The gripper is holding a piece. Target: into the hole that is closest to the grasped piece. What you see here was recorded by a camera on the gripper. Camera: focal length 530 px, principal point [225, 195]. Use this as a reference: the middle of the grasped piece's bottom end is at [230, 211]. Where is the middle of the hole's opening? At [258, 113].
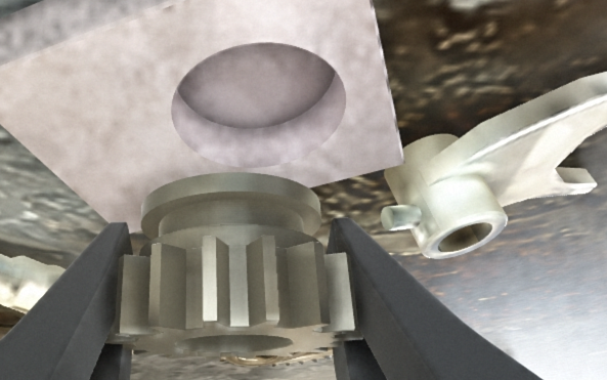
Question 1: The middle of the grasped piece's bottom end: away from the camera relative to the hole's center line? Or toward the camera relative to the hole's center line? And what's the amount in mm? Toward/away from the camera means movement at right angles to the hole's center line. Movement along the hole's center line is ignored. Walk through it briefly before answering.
Leading end at [230, 211], hole at [258, 113]
Gap along the axis ≈ 16.3 mm
Pushed straight in, it lands at [227, 139]
Its miss has a component of 23.6 px away from the camera
Scale that way ≈ 3.76 px/mm
Offset = 23.6 / 3.76 = 6.3 mm
Answer: away, 6.3 mm

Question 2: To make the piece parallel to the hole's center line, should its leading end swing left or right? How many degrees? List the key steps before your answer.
Leading end at [230, 211]
20 mm back along its center line: [233, 331]
If it were straight, that would be at [235, 323]
The difference has a component of 3.4 px left
At about 6.6 px/mm, that's 3.4 / 6.6 = 0.5 mm
Its back end leans asin(0.5 / 20) = 1° that way, so its leading end points right
Answer: left, 1 degree

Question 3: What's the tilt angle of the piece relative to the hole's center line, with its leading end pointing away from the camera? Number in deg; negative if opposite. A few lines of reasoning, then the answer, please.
If it were straight, the piece would be seen about 56° from end-on
It's seen about 68° from end-on
Its back end leans 68 - 56 = 12° away from the camera, so its leading end points toward the camera
Answer: -12
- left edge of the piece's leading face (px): [143, 215]
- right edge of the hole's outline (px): [345, 106]
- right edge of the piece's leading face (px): [319, 207]
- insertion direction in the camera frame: [-0.03, -0.81, 0.58]
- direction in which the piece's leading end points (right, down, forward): [-0.02, -0.91, 0.40]
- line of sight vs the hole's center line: 46 degrees
